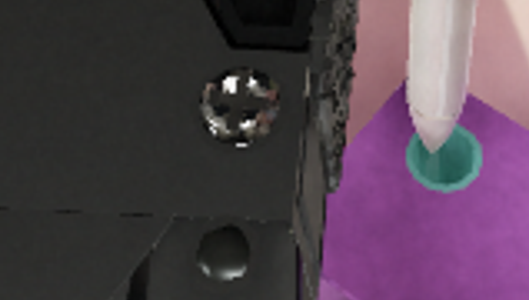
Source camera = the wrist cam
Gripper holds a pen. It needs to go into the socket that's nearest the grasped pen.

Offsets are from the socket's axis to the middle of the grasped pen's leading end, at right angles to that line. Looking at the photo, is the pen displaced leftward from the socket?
Yes
